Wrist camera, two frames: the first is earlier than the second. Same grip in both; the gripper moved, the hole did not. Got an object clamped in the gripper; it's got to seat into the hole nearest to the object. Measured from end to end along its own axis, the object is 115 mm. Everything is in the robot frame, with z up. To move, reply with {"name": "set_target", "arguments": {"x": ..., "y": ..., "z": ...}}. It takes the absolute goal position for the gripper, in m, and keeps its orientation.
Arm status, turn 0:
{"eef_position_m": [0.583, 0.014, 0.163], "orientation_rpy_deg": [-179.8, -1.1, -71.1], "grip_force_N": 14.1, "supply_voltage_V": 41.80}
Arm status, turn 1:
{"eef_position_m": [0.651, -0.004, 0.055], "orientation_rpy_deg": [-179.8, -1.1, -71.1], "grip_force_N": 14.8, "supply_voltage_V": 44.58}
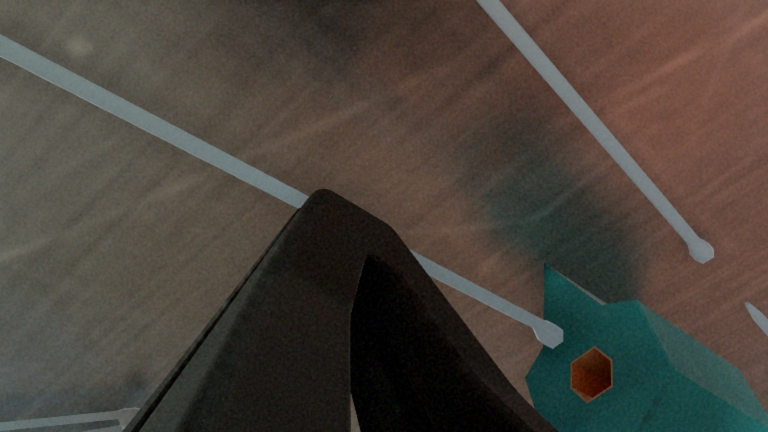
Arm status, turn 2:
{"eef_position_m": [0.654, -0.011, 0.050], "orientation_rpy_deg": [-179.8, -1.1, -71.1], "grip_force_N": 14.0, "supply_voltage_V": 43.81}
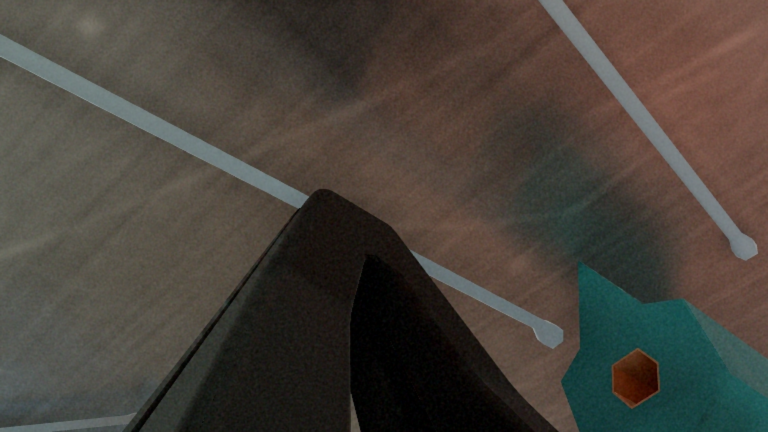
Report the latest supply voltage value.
43.81 V

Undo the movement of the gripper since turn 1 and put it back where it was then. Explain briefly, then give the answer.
Now at [0.654, -0.011, 0.050]
Move by [-0.003, 0.007, 0.005]
x: 0.654 - 0.003 = 0.651
y: -0.011 + 0.007 = -0.004
z: 0.050 + 0.005 = 0.055
=> {"name": "set_target", "arguments": {"x": 0.651, "y": -0.004, "z": 0.055}}
